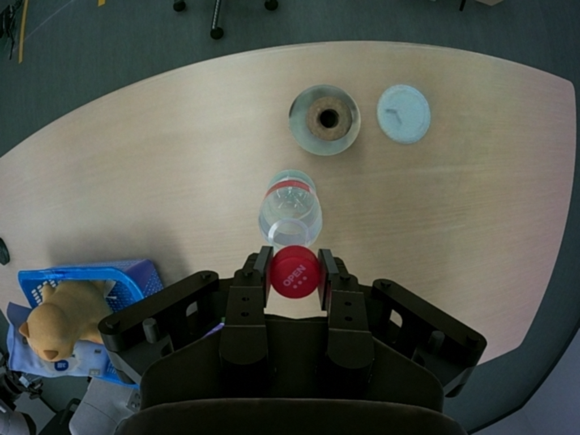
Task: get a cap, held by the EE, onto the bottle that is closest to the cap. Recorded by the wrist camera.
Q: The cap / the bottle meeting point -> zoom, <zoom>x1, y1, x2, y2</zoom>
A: <zoom>240, 180, 360, 300</zoom>
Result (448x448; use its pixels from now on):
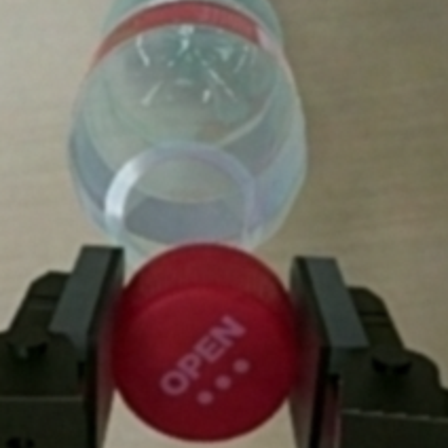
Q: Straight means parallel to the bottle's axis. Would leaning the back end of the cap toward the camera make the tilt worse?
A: Yes
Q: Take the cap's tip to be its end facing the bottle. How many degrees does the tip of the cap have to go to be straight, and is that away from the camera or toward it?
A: 3°, toward the camera
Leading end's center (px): [205, 323]
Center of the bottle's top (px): [184, 216]
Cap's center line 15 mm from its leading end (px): [204, 370]
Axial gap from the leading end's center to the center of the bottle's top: 40.5 mm
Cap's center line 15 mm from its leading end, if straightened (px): [205, 375]
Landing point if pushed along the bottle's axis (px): [204, 219]
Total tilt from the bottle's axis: 3 degrees
